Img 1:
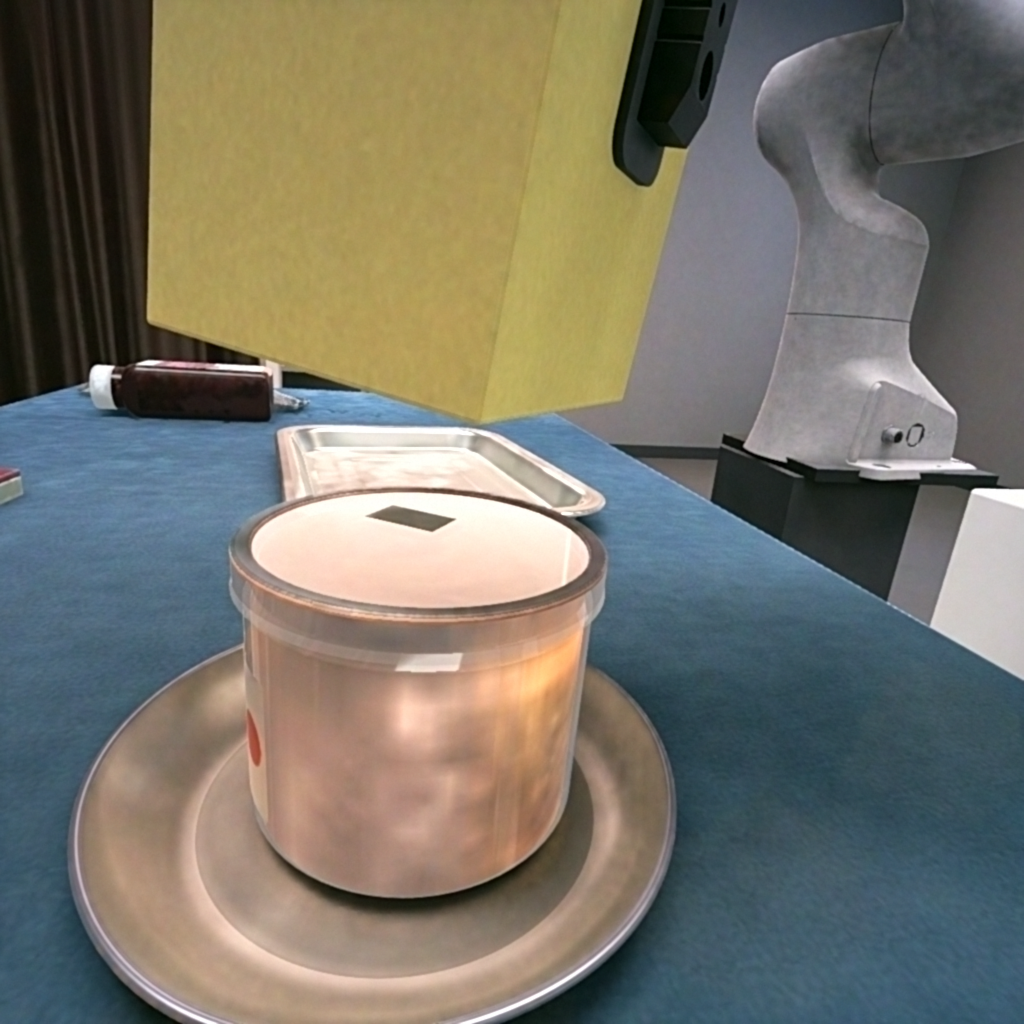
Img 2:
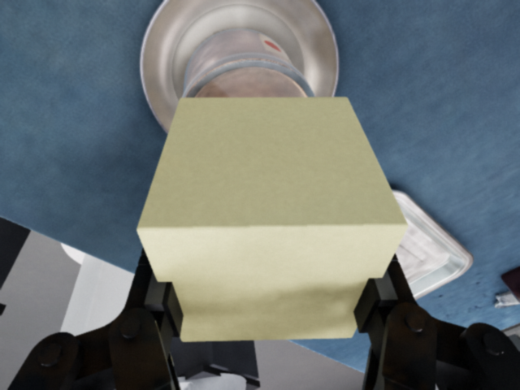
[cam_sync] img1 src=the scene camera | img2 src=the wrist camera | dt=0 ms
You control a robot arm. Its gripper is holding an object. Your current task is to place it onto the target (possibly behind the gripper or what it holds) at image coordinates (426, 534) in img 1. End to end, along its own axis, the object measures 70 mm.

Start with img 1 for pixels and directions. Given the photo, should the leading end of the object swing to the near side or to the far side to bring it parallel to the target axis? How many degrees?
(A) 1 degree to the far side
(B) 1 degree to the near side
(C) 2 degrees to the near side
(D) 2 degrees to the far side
C
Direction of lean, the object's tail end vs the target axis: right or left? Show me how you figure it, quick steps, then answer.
Leading end at (417, 368)
50 mm back along its center line: (459, 92)
If it were straight, that would be at (427, 89)
The difference has a component of 33.0 px right
At about 5.58 px/mm, that's 33.0 / 5.58 = 5.9 mm
Its tail end leans asin(5.9 / 50) = 7° that way, so its leading end points left
Answer: Right
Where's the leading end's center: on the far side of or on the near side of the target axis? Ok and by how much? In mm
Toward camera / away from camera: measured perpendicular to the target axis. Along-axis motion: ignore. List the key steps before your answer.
Img 1: leading end at (417, 368), target at (426, 534)
Img 2: leading end at (263, 163), target at (250, 132)
Let g be the gap along the axis, d the offset away from img 1's camera, and s the offset to the right in img 1
s ≈ -3.5 mm
In img 1 it looks 34.1 mm out along the axis: 0.94 g + 0.34 d = 34.1
In img 2 it looks 16.0 mm out along the axis: 0.52 g + 0.79 d + 0.32 s = 16.0
Solving: g = 37.3 mm, d = -2.9 mm
Answer: Near side, 2.9 mm
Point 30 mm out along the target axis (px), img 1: (432, 403)
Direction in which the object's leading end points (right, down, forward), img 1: [-0.20, 0.93, 0.32]
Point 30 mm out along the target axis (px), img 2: (258, 162)
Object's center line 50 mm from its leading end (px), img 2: (267, 247)
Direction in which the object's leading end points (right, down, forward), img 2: [-0.03, -0.69, 0.72]
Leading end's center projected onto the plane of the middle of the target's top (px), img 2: (252, 125)
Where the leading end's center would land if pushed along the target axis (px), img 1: (410, 538)
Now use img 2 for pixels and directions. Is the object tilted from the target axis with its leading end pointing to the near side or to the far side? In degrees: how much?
0 degrees
